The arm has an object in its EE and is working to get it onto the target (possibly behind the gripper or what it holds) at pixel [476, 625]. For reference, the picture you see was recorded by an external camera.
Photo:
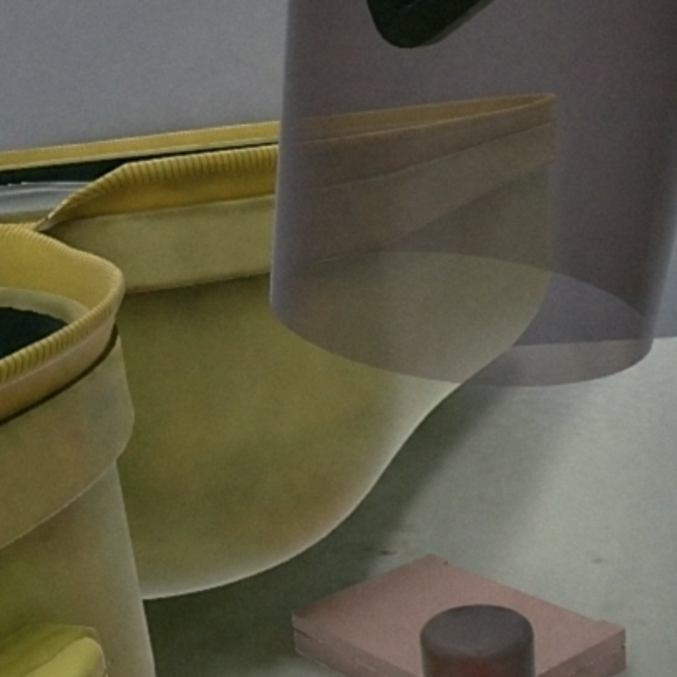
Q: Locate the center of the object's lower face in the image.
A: (460, 310)

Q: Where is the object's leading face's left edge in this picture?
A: (270, 292)

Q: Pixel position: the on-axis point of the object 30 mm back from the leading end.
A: (491, 71)

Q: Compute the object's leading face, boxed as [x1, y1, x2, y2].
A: [270, 251, 653, 386]

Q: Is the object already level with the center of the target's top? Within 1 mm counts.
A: no

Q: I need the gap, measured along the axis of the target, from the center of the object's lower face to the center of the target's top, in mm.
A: 43.3 mm

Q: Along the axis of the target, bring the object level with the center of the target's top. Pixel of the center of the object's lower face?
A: (479, 607)

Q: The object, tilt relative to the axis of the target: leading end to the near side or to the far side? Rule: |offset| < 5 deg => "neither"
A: far side

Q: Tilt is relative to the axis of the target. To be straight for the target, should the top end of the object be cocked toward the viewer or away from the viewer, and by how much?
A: Away from the viewer, 7°

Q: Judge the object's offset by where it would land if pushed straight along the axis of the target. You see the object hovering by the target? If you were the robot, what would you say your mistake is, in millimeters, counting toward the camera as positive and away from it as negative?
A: -5.5 mm

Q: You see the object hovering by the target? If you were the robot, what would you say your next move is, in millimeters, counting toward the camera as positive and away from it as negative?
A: +5.5 mm

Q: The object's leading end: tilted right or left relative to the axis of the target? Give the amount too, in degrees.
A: left, 11 deg

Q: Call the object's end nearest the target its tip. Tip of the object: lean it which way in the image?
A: Right

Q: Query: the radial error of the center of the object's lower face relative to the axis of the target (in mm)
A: 5.5 mm
